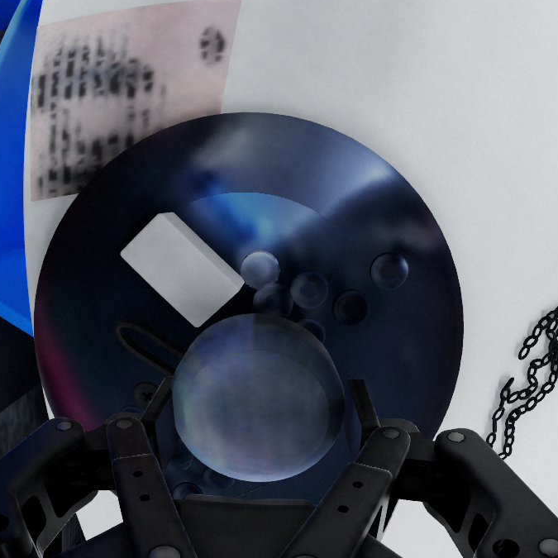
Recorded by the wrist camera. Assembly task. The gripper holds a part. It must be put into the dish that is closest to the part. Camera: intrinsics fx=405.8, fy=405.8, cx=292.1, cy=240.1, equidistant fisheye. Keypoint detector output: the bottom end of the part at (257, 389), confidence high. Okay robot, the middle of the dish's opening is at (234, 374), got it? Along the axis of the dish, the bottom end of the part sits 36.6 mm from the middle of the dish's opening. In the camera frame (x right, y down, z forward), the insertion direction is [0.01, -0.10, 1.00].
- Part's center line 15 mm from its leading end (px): (255, 406)
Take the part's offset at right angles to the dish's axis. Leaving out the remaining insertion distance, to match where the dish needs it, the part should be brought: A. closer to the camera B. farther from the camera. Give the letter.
B
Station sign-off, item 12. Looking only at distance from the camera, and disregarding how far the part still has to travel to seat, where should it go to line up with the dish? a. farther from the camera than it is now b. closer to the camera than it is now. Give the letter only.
a
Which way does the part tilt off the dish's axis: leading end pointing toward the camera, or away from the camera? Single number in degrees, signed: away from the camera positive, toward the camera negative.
2
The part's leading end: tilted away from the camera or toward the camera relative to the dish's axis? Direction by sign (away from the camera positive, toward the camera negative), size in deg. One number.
2
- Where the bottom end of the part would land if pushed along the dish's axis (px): (264, 356)
